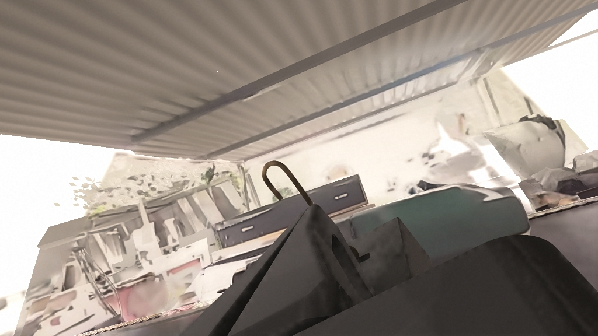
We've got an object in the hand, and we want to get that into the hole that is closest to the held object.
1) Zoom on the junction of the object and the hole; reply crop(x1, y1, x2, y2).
crop(300, 210, 400, 310)
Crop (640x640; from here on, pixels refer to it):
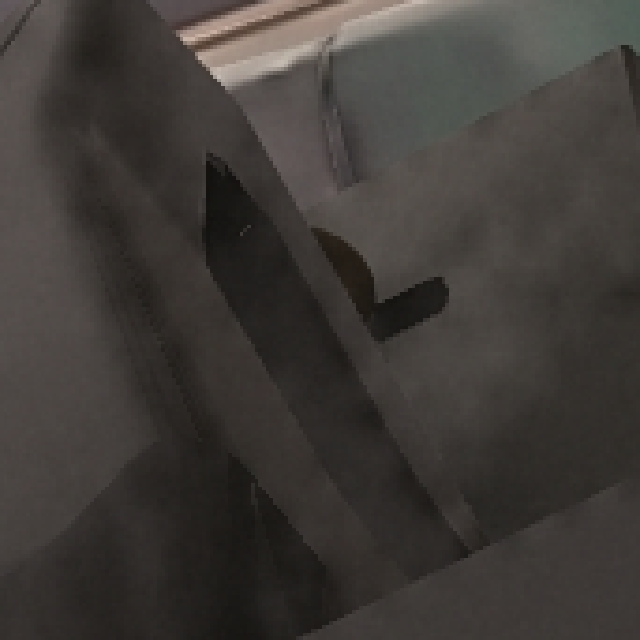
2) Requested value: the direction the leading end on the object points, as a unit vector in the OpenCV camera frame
[0.61, 0.79, 0.08]
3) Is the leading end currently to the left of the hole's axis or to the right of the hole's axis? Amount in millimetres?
2.1 mm left
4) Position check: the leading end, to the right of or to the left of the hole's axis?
left
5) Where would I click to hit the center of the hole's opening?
(379, 322)
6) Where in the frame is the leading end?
(349, 341)
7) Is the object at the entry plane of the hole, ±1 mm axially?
yes
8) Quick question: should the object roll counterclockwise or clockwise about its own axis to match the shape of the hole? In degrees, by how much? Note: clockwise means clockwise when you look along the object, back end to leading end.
6.7 deg counterclockwise
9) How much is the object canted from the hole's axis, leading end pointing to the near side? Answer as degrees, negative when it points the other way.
10.5
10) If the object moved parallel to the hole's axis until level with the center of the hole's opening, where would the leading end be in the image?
(352, 346)
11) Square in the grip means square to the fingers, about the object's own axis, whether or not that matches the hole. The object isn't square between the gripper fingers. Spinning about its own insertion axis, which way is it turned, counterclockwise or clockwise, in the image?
clockwise
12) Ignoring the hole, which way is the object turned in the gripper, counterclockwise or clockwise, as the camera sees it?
It's turned clockwise in the gripper.
